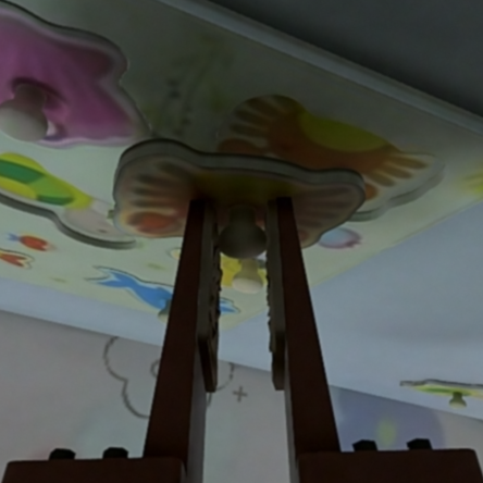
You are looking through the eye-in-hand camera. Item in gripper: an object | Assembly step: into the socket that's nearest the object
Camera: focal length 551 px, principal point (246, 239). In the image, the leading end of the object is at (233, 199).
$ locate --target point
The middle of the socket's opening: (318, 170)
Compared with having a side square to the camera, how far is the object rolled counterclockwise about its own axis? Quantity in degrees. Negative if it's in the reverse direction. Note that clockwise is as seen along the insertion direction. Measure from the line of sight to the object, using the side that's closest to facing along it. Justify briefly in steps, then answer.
Across its leading end, its midline runs from (112, 182) to (339, 213)
Square to the camera, that would run from (114, 200) to (351, 197)
So it's rolled about 18° clockwise
So: -18
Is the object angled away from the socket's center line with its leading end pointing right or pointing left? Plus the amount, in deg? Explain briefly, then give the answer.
Leading end at (233, 199)
10 mm back along its center line: (234, 235)
If it were straight, that would be at (227, 235)
The difference has a component of 6.6 px right
At about 4.08 px/mm, that's 6.6 / 4.08 = 1.6 mm
Its rear end leans asin(1.6 / 10) = 9° that way, so its leading end points left
So: 9° left
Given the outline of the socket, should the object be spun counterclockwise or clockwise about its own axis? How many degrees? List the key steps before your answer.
Across its leading end, its midline runs from (112, 182) to (339, 213)
Matched to the socket, that would run from (114, 176) to (334, 218)
So it's rolled about 6° counterclockwise
So: 6° clockwise
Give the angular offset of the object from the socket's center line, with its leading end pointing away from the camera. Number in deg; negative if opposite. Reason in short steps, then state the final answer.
If it were straight, the object would be seen about 63° from end-on
It's seen about 63° from end-on
Its rear end leans 63 - 63 = 0°
So: 0
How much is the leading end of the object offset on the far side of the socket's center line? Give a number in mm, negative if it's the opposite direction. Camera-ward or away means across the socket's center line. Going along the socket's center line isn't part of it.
-4.4
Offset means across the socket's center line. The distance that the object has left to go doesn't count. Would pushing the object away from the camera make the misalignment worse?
No
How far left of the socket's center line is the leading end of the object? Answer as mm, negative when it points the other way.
20.8
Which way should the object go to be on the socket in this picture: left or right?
right
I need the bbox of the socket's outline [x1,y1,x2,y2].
[205, 95, 443, 221]
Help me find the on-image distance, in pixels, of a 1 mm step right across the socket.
3.7
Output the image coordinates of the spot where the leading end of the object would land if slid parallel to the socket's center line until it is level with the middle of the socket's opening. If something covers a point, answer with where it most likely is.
(241, 151)
